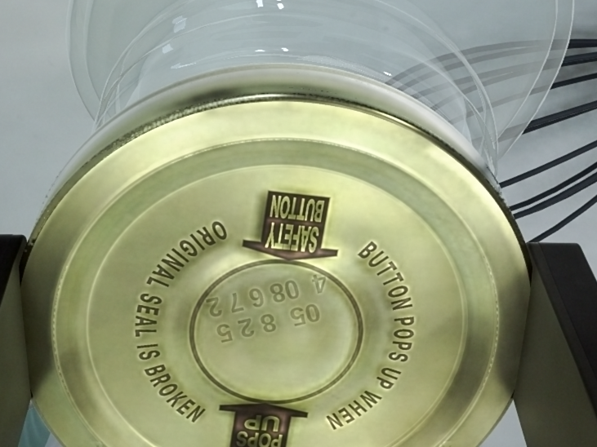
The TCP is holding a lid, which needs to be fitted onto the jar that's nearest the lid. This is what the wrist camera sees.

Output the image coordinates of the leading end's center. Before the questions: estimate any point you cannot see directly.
(277, 291)

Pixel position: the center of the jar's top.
(288, 214)

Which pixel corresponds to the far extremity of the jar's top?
(271, 336)

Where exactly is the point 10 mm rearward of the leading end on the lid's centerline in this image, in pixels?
(278, 335)

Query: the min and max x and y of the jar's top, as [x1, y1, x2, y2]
[82, 49, 495, 338]

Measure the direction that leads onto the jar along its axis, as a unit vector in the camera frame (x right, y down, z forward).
[0.07, -0.67, 0.74]

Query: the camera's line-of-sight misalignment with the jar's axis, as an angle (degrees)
47.1°

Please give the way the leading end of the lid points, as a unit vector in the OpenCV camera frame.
[-0.06, -0.40, 0.91]

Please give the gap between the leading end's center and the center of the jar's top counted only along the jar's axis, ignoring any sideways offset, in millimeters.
13.8 mm

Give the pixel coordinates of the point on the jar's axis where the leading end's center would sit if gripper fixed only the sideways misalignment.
(278, 289)

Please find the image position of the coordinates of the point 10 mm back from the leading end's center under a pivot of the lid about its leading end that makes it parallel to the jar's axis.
(269, 353)

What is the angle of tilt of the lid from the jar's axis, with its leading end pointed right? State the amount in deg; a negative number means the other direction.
-5.2

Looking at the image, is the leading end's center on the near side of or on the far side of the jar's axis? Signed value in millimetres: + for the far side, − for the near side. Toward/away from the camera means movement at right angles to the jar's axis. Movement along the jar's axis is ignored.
0.5

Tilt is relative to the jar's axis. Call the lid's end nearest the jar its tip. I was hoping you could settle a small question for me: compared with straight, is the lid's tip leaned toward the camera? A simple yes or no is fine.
No

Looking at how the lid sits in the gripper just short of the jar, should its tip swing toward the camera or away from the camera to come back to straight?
Its tip should swing 19.1° toward the camera.
